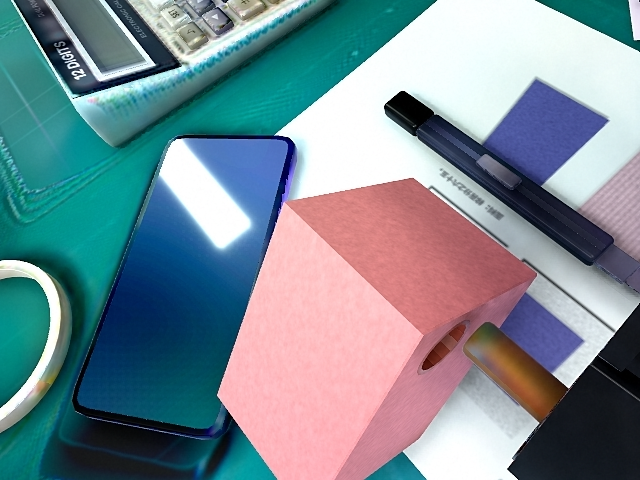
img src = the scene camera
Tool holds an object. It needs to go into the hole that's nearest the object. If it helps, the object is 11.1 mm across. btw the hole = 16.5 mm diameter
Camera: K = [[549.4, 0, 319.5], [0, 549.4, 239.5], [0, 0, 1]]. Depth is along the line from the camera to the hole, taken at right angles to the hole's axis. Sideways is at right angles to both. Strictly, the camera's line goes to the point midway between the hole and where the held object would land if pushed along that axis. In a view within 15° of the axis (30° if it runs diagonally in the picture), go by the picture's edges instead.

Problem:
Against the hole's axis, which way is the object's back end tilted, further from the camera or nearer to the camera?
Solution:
further
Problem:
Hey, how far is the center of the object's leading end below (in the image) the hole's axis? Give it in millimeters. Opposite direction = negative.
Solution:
-7.9
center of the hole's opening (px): [444, 347]
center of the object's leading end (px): [473, 334]
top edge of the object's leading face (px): [487, 319]
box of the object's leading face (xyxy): [459, 319, 487, 349]
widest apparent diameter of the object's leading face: 41 px
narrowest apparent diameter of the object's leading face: 3 px
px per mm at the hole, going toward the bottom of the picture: 3.7
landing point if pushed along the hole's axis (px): [464, 326]
